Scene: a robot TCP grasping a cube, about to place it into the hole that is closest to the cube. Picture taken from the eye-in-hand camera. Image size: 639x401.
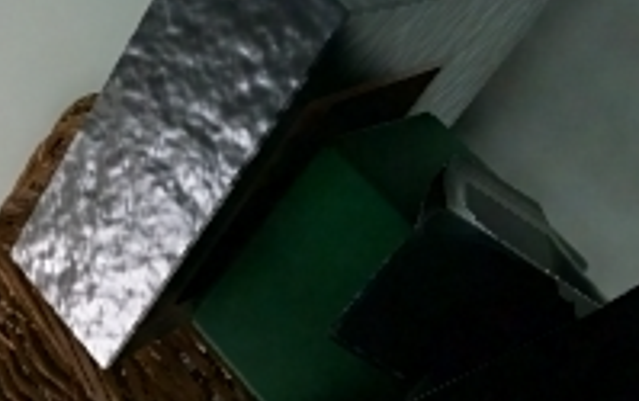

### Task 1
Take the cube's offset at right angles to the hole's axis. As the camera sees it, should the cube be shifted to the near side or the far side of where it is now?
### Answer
the near side
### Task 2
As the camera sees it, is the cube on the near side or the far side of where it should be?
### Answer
the far side
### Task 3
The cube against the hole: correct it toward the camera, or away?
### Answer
toward the camera
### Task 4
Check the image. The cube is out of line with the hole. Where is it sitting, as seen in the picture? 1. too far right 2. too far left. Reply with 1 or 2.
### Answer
2
